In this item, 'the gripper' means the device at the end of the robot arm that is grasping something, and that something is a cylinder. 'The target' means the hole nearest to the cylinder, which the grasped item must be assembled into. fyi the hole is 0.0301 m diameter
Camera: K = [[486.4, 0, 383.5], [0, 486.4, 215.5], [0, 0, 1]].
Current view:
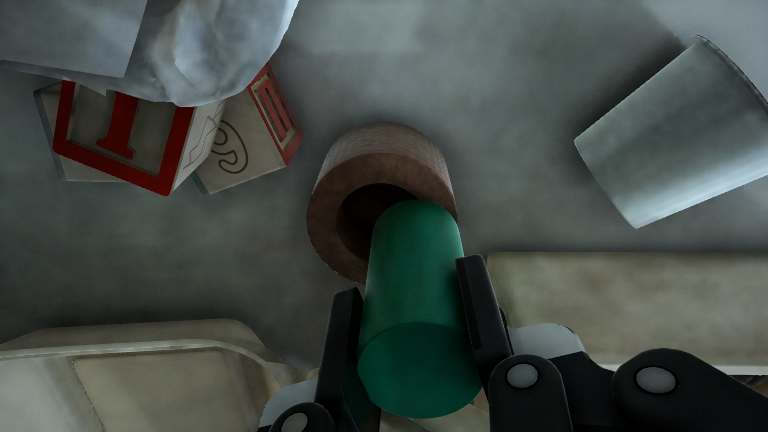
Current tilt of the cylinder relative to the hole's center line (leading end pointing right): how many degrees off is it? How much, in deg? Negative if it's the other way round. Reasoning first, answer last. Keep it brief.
Leading end at [415, 238]
50 mm back along its center line: [421, 343]
If it were straight, that would be at [423, 343]
The difference has a component of 1.8 px left
At about 4.26 px/mm, that's 1.8 / 4.26 = 0.4 mm
Its rear end leans asin(0.4 / 50) = 0° that way
Final answer: 0

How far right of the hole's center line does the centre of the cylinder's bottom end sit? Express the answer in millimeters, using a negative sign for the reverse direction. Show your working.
Leading end at [415, 238], hole at [382, 225]
Gap along the axis ≈ 0.4 mm
Pushed straight in, it lands at [415, 237]
Its miss has a component of 33.6 px right
Scale that way ≈ 3.07 px/mm
Offset = 33.6 / 3.07 = 10.9 mm
Final answer: 10.9

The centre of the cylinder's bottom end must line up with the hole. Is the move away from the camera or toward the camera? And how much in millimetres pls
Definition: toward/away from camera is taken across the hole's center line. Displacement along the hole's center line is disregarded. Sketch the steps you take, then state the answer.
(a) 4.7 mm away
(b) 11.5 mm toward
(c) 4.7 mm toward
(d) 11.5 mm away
Leading end at [415, 238], hole at [382, 225]
Gap along the axis ≈ 0.4 mm
Pushed straight in, it lands at [415, 237]
Its miss has a component of 12.6 px away from the camera
Scale that way ≈ 2.69 px/mm
Offset = 12.6 / 2.69 = 4.7 mm
Final answer: c

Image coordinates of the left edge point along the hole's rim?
[335, 225]

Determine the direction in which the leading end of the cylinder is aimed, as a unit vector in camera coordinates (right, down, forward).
[0.03, -0.46, 0.89]

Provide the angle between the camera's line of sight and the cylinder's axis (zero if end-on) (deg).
30 degrees

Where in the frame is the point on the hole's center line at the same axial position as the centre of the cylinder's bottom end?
[382, 225]

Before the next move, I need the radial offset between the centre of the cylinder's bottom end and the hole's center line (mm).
11.9 mm
